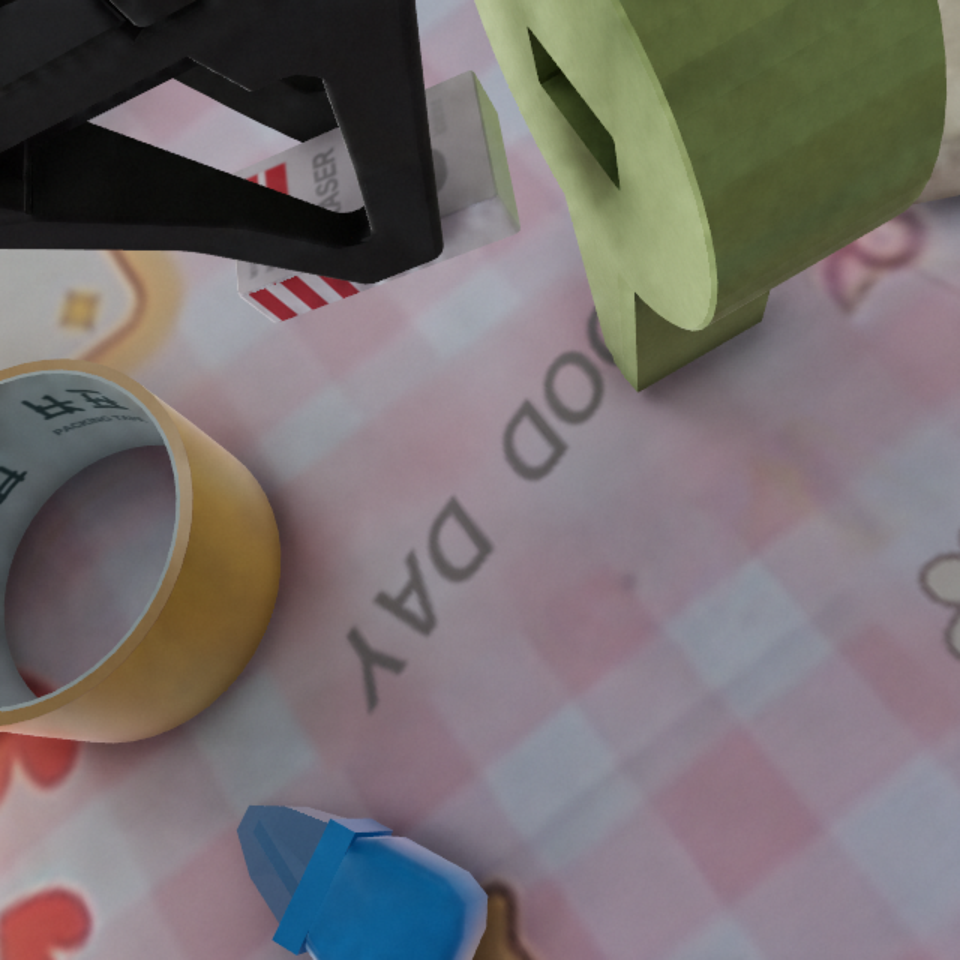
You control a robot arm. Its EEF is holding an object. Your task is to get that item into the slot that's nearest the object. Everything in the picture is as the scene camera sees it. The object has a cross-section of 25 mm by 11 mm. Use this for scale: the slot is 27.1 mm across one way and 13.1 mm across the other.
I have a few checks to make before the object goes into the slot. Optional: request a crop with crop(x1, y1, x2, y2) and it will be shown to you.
crop(190, 0, 690, 500)
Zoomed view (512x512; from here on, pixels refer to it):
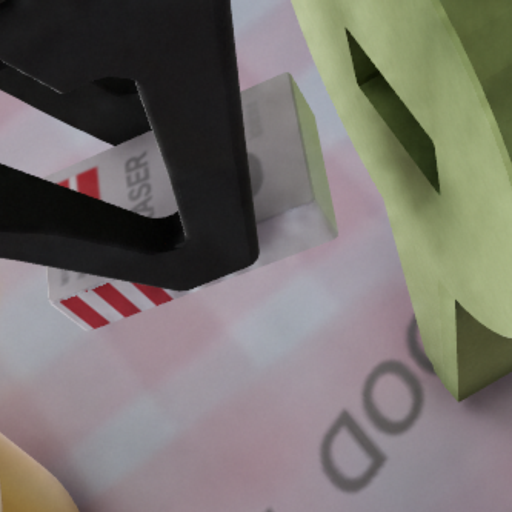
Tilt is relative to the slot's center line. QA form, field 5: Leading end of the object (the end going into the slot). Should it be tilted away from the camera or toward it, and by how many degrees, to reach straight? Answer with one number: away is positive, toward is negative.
20°
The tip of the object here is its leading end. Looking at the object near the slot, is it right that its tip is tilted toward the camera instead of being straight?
Yes
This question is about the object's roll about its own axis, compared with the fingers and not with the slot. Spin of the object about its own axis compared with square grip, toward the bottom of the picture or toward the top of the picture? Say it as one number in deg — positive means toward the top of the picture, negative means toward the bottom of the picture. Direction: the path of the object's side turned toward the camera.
+1
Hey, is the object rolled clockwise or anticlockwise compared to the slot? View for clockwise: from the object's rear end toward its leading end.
Anticlockwise
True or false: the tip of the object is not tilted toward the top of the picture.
True
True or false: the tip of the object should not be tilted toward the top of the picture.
False
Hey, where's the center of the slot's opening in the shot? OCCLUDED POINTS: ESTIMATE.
(392, 111)
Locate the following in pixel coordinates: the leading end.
(314, 153)
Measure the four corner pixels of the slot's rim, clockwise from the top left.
(344, 24), (434, 143), (441, 197), (357, 84)
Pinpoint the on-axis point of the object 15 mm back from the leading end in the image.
(227, 189)
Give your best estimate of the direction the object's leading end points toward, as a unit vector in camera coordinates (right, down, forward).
[0.92, -0.27, -0.30]
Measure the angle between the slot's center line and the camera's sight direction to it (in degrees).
76°
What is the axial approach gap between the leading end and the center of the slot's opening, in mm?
13.7 mm
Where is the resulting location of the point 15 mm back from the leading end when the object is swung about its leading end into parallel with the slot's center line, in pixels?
(230, 203)
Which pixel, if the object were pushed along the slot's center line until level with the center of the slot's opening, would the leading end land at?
(392, 108)
